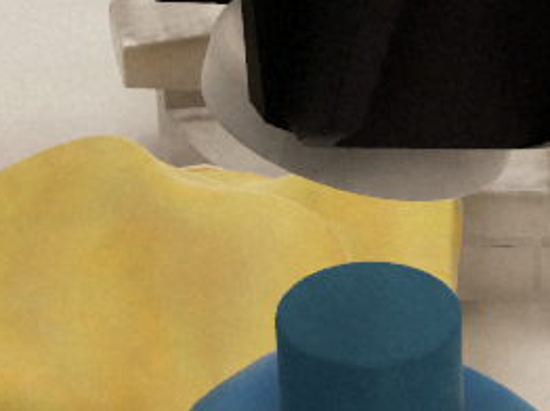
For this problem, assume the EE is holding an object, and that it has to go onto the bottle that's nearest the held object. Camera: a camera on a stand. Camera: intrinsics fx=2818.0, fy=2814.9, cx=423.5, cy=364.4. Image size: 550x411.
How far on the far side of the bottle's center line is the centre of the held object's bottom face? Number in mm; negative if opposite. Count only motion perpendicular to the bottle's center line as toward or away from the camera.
-0.7
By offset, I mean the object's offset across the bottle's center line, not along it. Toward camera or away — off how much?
0.7 mm toward the camera.
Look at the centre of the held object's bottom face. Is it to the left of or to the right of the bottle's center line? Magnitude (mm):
0.5 mm left
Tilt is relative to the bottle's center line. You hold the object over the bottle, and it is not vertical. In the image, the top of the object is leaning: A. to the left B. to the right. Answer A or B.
B
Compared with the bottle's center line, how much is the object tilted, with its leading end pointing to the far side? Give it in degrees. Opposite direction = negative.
-3
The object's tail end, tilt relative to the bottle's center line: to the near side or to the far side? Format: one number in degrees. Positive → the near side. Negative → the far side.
-3
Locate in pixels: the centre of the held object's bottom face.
(354, 121)
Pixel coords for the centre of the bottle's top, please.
(368, 309)
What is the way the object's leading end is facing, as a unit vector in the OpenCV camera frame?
[-0.26, 0.82, 0.51]
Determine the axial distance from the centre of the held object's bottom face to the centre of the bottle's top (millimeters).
18.4
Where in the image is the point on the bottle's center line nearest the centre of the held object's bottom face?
(361, 116)
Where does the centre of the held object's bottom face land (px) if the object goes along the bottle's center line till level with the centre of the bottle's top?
(362, 314)
